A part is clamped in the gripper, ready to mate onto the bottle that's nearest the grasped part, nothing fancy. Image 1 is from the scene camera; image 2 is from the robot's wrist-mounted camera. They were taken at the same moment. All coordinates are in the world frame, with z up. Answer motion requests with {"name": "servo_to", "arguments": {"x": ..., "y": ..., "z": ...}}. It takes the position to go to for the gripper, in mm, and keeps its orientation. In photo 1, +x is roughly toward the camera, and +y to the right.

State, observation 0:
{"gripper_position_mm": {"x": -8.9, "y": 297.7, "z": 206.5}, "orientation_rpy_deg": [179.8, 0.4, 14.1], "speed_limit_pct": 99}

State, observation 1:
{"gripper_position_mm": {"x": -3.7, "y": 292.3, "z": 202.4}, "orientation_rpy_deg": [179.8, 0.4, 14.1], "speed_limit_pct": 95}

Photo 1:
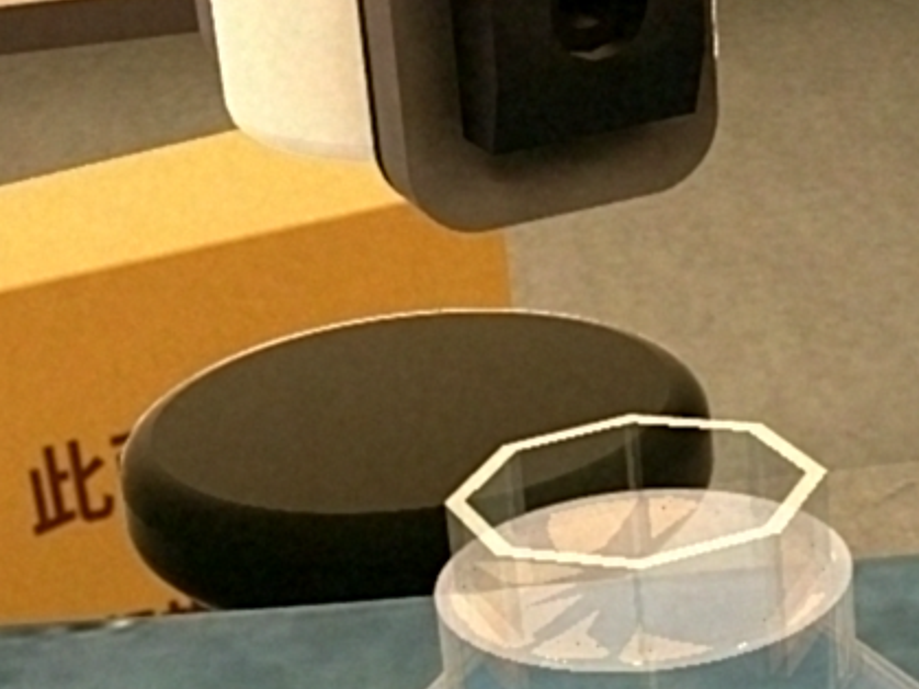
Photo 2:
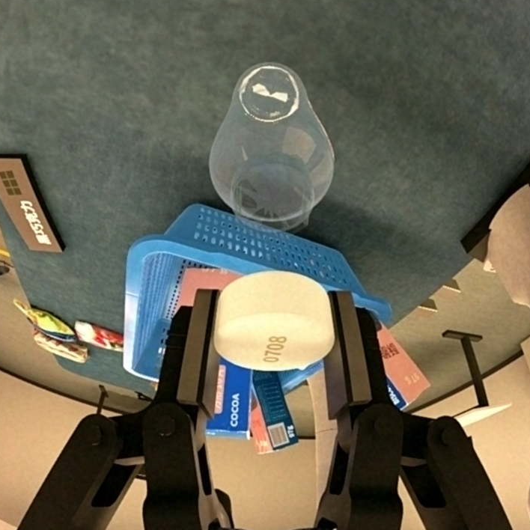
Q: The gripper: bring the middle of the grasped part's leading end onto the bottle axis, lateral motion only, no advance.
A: {"name": "servo_to", "arguments": {"x": -6.8, "y": 302.3, "z": 202.4}}
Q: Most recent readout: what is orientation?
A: [179.8, 0.4, 14.1]
